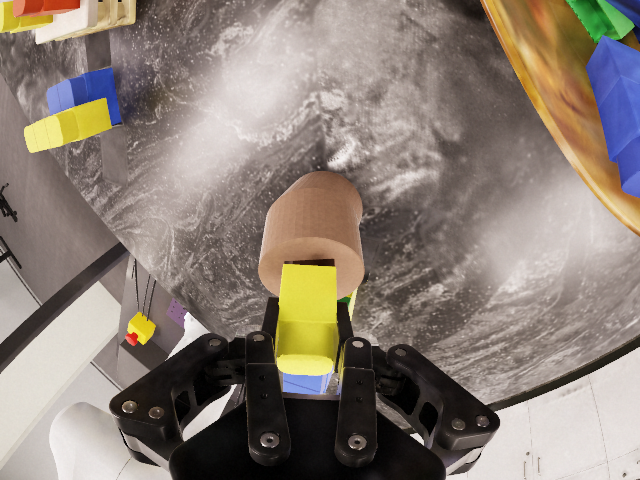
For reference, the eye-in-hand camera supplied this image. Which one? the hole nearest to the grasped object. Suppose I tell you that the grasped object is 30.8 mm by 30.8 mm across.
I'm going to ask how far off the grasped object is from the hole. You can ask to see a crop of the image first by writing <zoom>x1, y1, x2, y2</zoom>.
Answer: <zoom>220, 200, 410, 390</zoom>
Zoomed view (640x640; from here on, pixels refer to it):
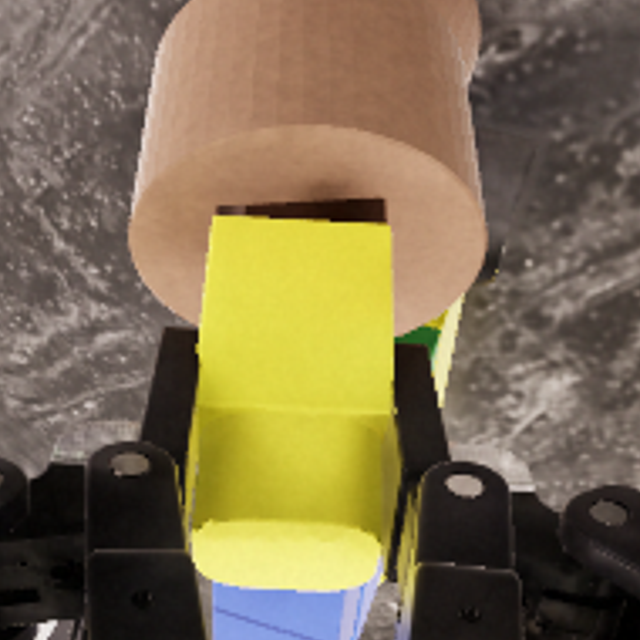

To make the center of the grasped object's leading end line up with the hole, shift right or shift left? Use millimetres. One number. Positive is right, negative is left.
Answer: 1.7

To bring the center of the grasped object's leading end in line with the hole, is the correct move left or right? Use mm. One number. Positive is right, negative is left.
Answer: 1.7

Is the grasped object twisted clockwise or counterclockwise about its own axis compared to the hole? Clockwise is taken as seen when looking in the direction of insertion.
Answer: clockwise

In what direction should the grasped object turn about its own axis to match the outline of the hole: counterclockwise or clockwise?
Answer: counterclockwise

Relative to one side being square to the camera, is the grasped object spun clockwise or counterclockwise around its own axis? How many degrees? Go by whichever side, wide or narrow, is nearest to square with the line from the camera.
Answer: clockwise, 1°

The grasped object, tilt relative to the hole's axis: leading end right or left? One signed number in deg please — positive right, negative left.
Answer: 1

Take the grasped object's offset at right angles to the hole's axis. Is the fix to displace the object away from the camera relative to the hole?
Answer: Yes

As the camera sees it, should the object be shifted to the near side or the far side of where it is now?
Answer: the far side

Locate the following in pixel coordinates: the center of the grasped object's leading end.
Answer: (298, 272)

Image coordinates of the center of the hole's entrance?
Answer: (307, 254)

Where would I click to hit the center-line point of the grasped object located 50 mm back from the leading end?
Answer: (287, 526)

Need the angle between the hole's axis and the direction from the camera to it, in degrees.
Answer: 52°

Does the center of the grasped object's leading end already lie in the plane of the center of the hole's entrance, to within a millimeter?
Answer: no

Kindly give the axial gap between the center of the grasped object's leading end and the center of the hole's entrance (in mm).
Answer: 12.4 mm

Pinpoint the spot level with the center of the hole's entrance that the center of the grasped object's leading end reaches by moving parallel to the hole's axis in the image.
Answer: (299, 220)
